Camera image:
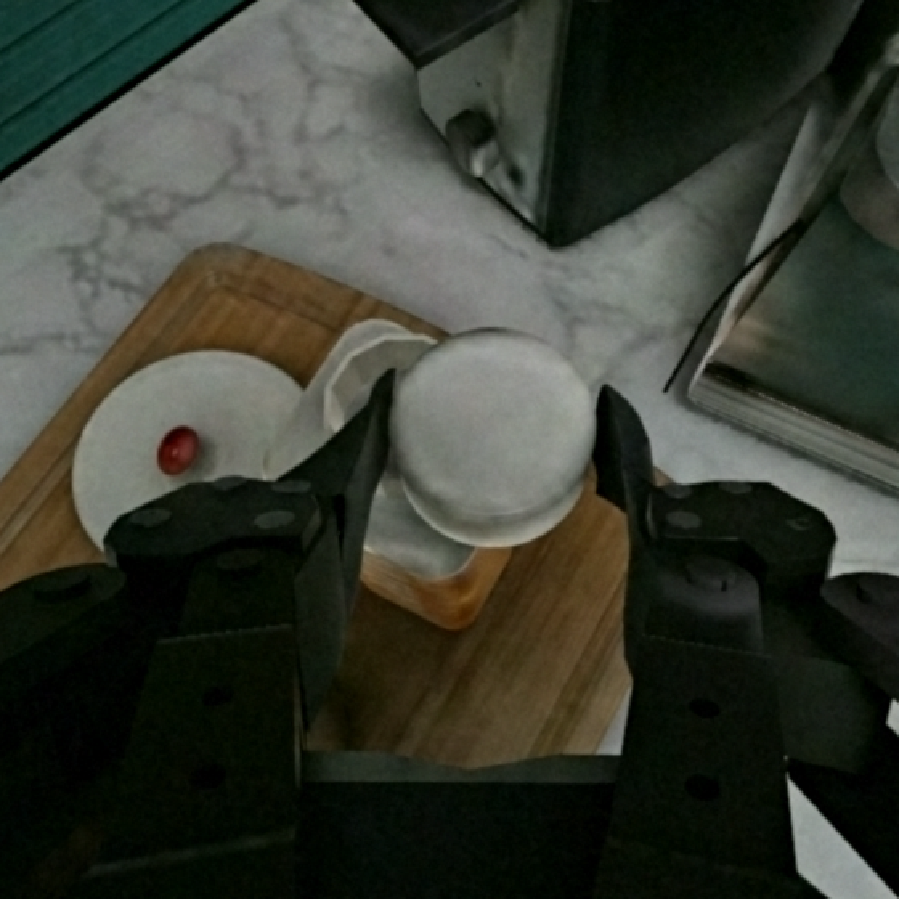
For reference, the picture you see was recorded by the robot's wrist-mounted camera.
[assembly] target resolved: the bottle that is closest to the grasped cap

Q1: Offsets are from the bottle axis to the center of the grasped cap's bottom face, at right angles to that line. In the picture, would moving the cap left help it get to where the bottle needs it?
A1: Yes

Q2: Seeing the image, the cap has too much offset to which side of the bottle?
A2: The right

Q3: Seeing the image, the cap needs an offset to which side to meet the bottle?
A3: The left

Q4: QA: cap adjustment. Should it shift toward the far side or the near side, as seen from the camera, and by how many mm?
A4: Far side, 16.0 mm
